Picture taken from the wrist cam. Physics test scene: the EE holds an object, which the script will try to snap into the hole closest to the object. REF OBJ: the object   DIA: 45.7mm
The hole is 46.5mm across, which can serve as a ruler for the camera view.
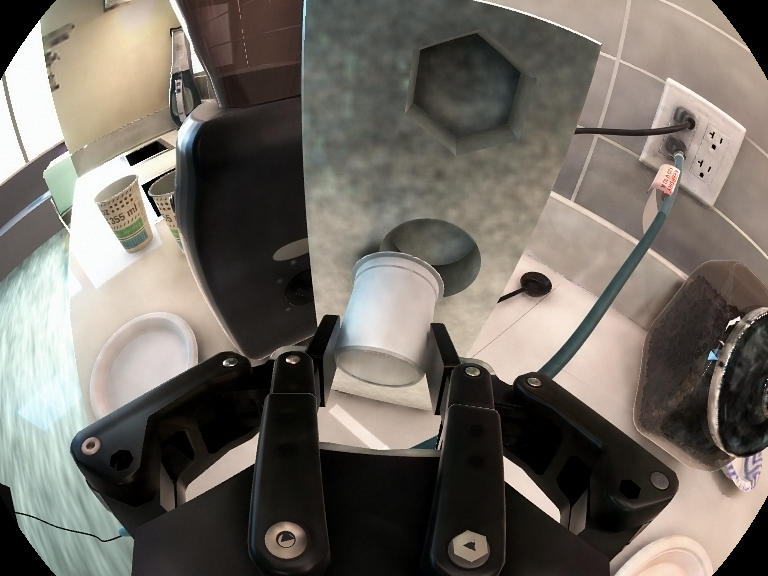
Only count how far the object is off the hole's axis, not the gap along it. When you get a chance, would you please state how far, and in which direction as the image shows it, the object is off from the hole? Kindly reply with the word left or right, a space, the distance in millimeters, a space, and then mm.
left 13 mm

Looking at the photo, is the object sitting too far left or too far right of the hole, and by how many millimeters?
Too far left, 13 mm

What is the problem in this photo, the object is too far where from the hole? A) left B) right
A

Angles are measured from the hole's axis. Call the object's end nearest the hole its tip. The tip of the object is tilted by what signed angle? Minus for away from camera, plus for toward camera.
+5.8°

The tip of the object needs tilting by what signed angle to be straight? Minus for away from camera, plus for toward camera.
-5.8°

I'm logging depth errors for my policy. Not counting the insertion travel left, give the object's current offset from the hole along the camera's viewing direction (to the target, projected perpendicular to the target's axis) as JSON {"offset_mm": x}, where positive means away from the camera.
{"offset_mm": 16}

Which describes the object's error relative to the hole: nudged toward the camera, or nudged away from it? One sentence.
It's nudged away from the camera.

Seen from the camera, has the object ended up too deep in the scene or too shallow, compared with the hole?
Too deep
